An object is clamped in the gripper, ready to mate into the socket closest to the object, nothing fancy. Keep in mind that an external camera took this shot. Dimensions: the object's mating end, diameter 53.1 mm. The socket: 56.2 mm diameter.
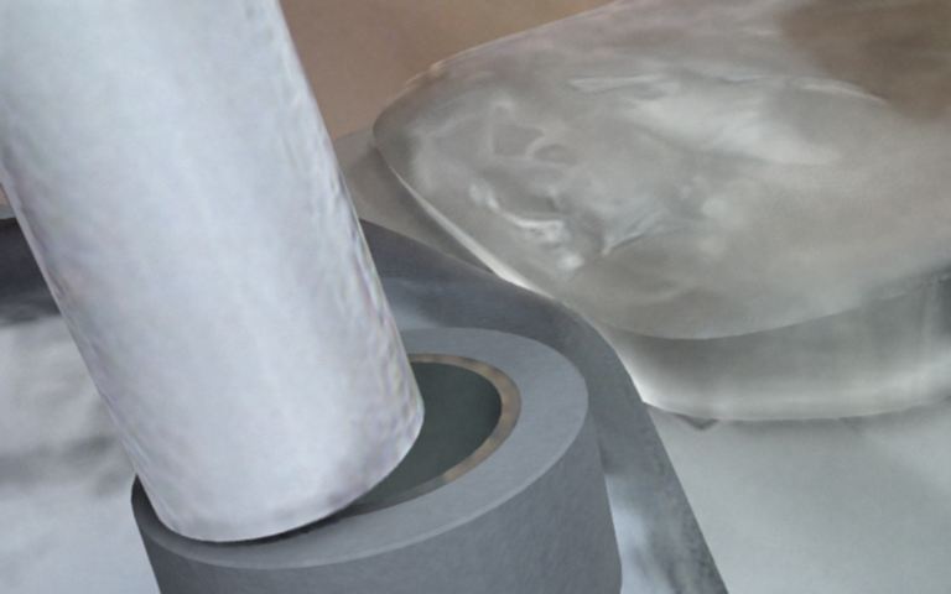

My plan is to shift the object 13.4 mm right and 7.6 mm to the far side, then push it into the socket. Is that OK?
No. Swing the object's tail end 5° right and 3° to the far side, pivoting on its leading end. Then make that move, and slide it straight in.
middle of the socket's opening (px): [358, 429]
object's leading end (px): [290, 453]
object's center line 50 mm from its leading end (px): [191, 215]
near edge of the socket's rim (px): [381, 499]
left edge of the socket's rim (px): [214, 471]
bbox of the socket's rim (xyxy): [215, 361, 501, 510]
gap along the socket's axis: 3.1 mm
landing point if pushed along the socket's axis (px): [294, 467]
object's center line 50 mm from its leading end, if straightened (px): [217, 202]
